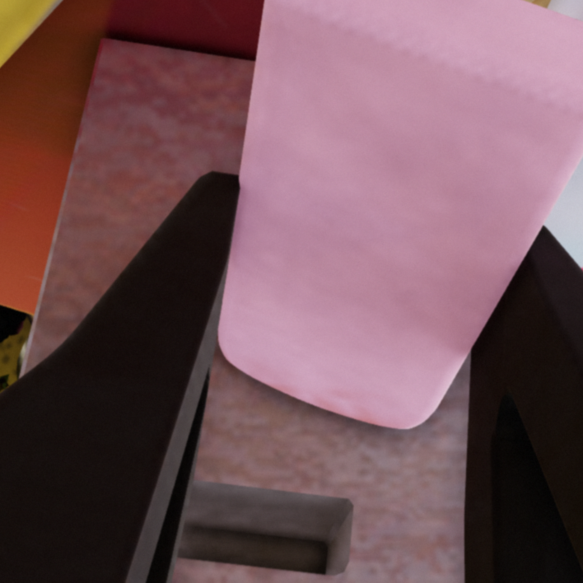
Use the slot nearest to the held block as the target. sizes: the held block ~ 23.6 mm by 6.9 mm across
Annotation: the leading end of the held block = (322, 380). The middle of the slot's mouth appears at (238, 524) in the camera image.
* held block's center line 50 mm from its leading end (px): (404, 140)
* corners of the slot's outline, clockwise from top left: (130, 472), (354, 499), (347, 577), (116, 550)
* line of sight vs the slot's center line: 13°
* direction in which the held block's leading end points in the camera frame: [-0.16, 0.57, 0.81]
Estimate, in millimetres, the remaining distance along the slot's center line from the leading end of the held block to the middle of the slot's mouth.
Can't tell exactly when looking along the axis: roughly 1 to 17 mm. A look from the side would settle it.
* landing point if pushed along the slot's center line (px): (309, 414)
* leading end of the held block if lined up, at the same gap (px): (247, 496)
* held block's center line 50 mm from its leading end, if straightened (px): (410, 158)
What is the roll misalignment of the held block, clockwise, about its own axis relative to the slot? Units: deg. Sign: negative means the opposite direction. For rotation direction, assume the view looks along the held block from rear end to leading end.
14
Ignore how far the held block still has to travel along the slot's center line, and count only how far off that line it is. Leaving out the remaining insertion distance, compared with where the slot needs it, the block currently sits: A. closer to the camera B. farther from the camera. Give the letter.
B
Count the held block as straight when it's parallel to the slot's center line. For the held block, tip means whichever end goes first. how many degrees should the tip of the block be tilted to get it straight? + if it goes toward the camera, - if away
-2°
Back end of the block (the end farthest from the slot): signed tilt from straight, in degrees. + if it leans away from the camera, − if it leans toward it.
2°
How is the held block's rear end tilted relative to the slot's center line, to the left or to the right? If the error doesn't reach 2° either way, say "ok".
ok
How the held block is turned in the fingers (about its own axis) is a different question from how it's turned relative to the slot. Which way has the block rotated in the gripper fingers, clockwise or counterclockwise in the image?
Clockwise
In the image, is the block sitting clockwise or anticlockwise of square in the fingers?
clockwise
